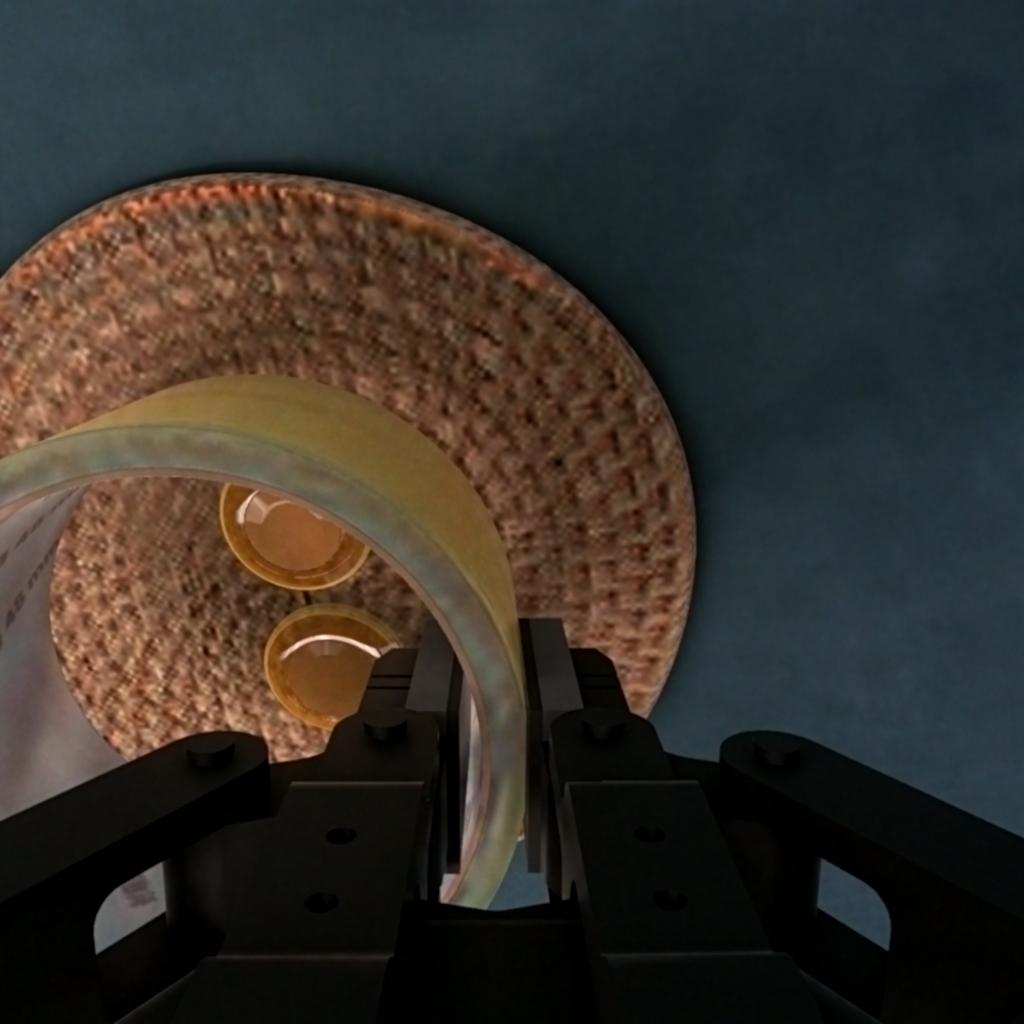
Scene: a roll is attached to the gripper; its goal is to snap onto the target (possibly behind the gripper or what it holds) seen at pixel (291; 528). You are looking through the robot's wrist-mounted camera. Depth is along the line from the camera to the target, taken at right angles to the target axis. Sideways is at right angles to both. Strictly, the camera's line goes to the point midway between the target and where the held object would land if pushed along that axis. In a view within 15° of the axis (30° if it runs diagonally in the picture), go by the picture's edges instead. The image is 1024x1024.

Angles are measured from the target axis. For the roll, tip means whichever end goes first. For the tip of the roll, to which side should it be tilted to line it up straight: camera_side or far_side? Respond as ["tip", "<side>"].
["tip", "camera_side"]
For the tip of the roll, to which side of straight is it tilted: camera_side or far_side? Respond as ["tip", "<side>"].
["tip", "far_side"]
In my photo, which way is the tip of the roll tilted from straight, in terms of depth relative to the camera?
Away from the camera
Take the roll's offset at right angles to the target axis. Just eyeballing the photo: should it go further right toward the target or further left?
It should go further left.
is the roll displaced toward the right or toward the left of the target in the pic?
toward the right
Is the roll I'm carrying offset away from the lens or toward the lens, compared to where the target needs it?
It's offset away from the lens.
